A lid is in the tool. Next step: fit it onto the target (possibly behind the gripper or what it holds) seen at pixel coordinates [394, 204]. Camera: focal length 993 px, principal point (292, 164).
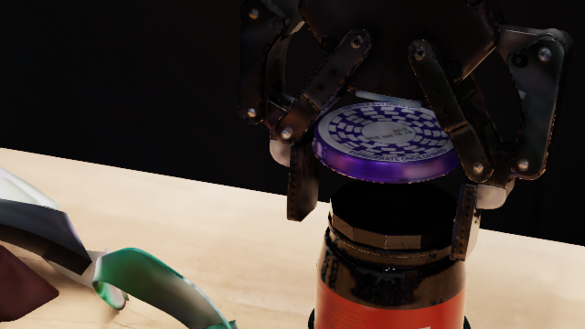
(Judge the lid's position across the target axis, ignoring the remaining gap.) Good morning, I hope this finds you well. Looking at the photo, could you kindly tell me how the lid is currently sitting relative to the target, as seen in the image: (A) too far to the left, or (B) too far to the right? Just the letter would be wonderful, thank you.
A
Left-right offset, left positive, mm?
4.6 mm
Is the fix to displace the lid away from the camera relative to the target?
Yes
